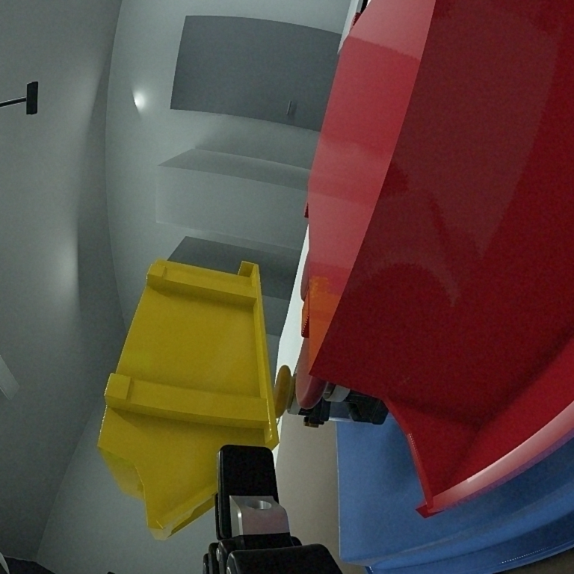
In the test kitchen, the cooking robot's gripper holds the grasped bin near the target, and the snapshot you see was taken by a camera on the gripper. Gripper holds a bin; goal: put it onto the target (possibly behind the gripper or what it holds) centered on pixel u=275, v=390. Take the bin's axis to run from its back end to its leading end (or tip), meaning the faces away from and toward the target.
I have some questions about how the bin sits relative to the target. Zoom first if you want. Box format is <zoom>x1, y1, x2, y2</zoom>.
<zoom>50, 224, 400, 574</zoom>
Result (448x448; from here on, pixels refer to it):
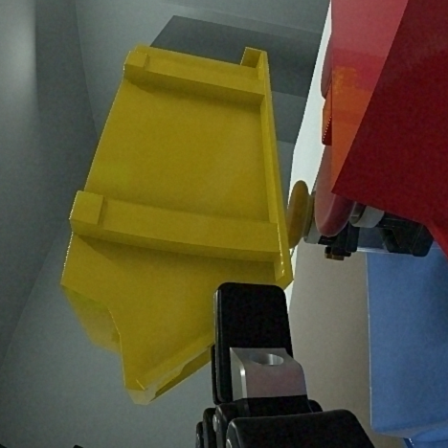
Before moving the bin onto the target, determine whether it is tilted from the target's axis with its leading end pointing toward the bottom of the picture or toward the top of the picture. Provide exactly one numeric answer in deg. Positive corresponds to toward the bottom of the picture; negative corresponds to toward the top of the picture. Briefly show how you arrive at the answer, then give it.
Leading end at (246, 201)
50 mm back along its center line: (156, 188)
If it were straight, that would be at (160, 182)
The difference has a component of 6.6 px toward the bottom of the picture
At about 1.79 px/mm, that's 6.6 / 1.79 = 3.7 mm
Its back end leans asin(3.7 / 50) = 4° that way, so its leading end points toward the top of the picture
So: -4
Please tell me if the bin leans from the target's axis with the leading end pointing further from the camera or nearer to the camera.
Further
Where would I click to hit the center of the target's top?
(288, 213)
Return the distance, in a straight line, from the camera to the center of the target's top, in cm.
21.4 cm
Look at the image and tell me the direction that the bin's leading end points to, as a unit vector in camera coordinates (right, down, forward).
[0.93, 0.20, 0.31]
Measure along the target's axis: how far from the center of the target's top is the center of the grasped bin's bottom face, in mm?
24.3 mm
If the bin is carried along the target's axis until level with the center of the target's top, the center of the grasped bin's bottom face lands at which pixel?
(289, 210)
